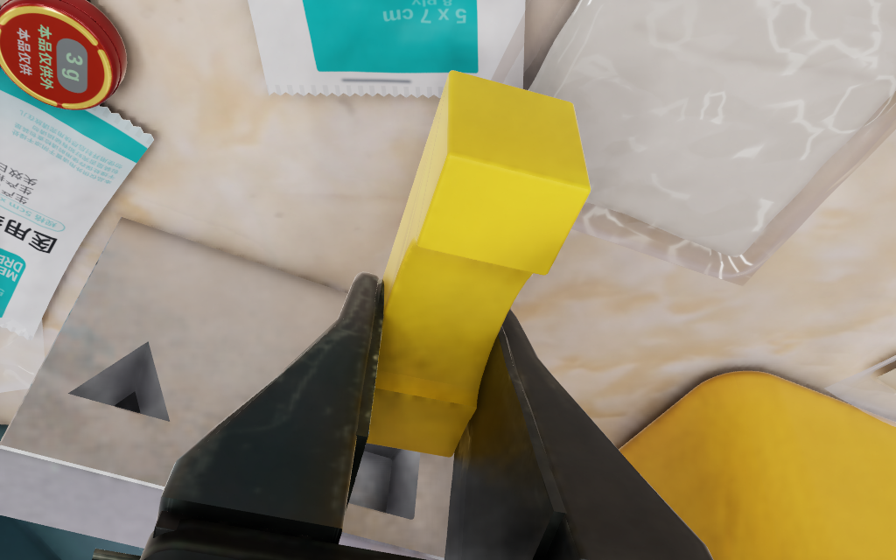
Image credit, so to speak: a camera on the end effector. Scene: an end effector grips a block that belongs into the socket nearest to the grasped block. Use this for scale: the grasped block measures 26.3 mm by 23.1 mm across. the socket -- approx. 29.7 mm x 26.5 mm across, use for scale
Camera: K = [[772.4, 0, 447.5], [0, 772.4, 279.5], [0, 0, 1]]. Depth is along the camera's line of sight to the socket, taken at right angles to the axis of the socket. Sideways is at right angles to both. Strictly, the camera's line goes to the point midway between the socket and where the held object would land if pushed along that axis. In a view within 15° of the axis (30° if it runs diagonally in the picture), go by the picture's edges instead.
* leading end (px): [403, 401]
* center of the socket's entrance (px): [371, 453]
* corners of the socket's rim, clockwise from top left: [331, 391], [423, 418], [413, 520], [310, 493]
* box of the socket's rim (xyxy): [310, 391, 423, 520]
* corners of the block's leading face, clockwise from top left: [359, 348], [452, 367], [451, 459], [347, 441]
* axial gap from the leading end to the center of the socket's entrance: 27.7 mm
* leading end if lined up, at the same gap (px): [412, 396]
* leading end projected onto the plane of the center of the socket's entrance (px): [362, 458]

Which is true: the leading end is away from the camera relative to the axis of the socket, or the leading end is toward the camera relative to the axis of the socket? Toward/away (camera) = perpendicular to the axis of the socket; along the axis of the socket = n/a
toward

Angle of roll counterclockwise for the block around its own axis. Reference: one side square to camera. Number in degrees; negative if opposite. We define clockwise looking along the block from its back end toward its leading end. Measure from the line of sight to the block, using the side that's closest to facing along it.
14.8

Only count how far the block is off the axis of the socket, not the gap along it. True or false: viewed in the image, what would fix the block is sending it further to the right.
True

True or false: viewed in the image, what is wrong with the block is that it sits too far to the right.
False

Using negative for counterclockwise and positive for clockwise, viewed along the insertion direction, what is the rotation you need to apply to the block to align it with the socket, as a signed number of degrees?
+1.8°

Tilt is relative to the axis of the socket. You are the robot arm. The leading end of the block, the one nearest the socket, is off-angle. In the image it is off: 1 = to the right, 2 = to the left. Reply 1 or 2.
1
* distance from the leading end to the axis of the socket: 2.9 mm
